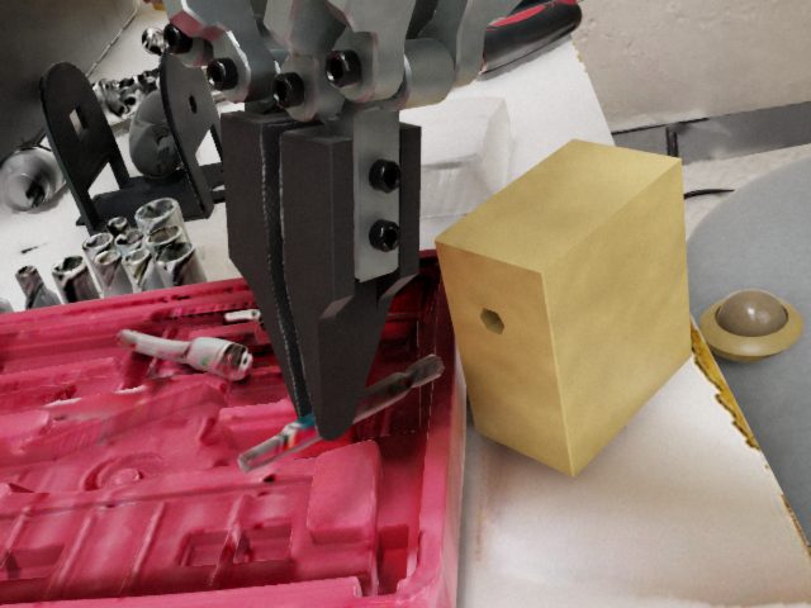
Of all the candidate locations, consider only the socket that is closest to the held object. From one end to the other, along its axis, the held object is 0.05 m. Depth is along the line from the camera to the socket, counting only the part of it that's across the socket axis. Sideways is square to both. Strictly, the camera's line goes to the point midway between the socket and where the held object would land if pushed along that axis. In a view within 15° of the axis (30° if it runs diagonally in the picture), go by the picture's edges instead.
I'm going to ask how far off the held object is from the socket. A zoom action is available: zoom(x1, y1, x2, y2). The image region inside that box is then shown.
zoom(310, 210, 560, 460)
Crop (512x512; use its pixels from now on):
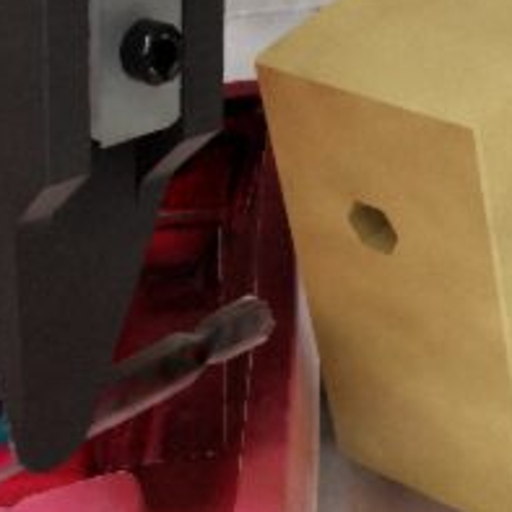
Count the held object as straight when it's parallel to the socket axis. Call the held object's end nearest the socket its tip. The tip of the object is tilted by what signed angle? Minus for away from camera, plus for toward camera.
-9°
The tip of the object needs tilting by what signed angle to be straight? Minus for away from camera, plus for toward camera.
+9°
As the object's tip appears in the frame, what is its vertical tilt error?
Tip tilted down
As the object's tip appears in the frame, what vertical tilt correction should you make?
Tip tilted up
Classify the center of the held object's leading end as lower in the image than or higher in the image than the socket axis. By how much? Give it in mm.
0.4 mm higher
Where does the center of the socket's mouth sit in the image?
[373, 228]
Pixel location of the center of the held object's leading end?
[260, 316]
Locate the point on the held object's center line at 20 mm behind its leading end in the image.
[115, 389]
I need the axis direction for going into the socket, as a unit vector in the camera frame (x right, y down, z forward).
[0.68, -0.51, 0.52]
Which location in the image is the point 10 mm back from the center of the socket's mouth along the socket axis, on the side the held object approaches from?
[312, 278]
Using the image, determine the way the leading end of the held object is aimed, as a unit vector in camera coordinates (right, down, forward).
[0.72, -0.31, 0.62]
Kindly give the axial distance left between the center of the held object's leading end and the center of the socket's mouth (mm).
18.0
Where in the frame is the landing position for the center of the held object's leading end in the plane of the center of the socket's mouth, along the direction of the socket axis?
[372, 224]
